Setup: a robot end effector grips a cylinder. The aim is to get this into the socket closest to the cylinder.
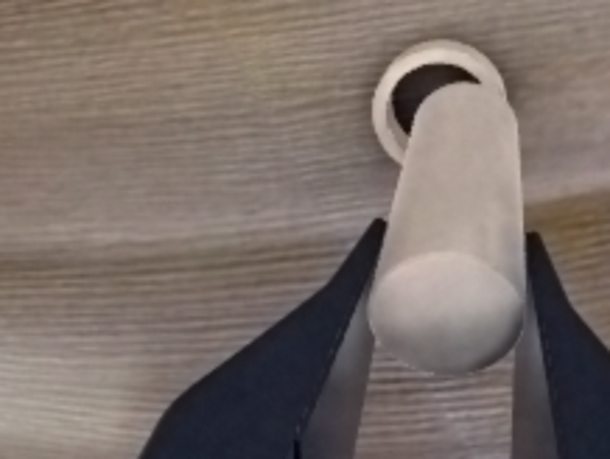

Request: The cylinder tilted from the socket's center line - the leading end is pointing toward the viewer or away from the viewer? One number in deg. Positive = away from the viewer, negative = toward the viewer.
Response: -6
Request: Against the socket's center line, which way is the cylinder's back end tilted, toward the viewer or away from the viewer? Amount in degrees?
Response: away, 6 deg
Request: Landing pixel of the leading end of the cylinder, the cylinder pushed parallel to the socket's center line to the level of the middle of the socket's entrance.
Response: (466, 116)
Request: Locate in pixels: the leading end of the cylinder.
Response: (465, 131)
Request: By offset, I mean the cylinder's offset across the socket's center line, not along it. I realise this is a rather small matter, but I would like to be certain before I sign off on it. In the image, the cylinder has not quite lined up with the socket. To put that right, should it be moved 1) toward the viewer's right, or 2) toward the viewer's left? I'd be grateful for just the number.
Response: 2
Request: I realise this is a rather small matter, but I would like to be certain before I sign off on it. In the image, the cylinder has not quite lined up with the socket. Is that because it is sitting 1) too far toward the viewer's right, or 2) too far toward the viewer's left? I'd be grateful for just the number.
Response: 1
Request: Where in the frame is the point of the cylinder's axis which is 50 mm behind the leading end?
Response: (457, 214)
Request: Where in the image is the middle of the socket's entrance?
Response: (439, 114)
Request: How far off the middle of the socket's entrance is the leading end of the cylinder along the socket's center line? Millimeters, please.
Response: Unclear from this far: roughly 8 to 35 mm. A closer look would settle it.
